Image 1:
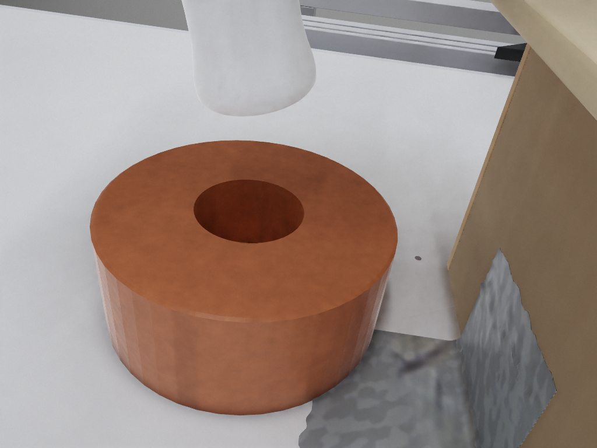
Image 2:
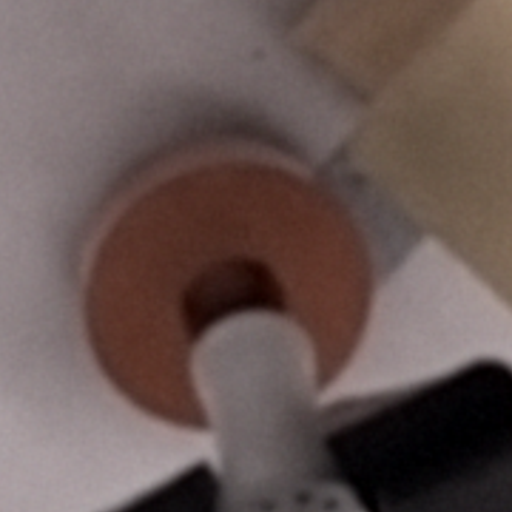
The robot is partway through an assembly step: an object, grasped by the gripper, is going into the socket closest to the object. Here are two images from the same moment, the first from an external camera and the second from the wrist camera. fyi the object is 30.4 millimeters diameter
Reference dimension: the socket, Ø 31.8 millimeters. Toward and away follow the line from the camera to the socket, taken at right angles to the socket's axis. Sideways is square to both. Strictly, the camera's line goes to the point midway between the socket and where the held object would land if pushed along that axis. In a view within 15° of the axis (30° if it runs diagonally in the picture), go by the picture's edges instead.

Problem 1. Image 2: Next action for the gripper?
Tilt the object's back end 7° to the right and 12° toward the viewer, pivoting on its leading end. Move the object 1.3 mm to the right and 2.7 mm away from the viewer. Then push it straight in.
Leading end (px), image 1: (257, 87)
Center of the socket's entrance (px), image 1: (249, 208)
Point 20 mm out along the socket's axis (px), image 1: (252, 147)
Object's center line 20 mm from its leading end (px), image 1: (242, 7)
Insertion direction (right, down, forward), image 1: [-0.10, 0.80, 0.59]
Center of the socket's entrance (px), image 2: (233, 307)
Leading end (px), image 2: (251, 356)
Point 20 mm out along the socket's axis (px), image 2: (247, 336)
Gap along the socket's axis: 35.3 mm
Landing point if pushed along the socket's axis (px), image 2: (225, 301)
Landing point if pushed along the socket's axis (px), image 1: (251, 202)

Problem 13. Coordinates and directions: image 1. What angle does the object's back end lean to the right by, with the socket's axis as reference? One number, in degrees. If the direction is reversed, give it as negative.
-13

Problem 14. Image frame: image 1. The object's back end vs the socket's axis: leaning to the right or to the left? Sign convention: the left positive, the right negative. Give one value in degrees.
13
